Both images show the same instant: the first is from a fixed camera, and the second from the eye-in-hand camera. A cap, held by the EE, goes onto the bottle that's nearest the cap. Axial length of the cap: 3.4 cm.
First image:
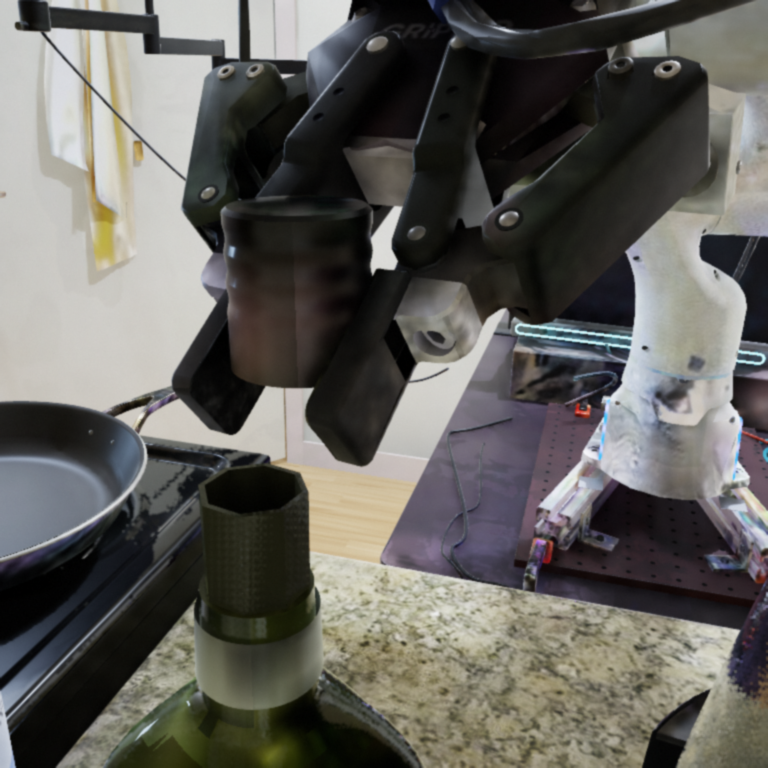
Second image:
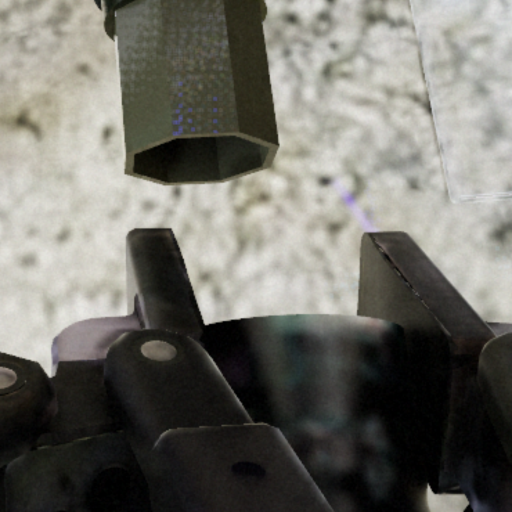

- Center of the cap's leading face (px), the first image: x=302, y=363
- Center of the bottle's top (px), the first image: x=253, y=488
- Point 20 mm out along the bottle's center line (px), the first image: x=249, y=408
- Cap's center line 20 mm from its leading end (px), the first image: x=299, y=273
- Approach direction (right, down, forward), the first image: [-0.02, 0.93, 0.37]
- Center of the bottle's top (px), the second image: x=199, y=160
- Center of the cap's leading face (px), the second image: x=289, y=337
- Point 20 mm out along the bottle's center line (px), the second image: x=212, y=283
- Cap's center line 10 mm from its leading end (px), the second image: x=297, y=410
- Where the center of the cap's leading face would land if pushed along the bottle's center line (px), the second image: x=263, y=140
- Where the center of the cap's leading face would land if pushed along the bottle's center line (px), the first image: x=304, y=483
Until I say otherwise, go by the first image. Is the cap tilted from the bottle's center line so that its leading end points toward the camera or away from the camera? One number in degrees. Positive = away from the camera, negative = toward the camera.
-1
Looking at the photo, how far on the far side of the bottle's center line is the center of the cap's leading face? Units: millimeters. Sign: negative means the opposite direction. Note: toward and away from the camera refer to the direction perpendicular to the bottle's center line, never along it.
1.1
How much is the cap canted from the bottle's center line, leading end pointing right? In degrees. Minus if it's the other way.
1
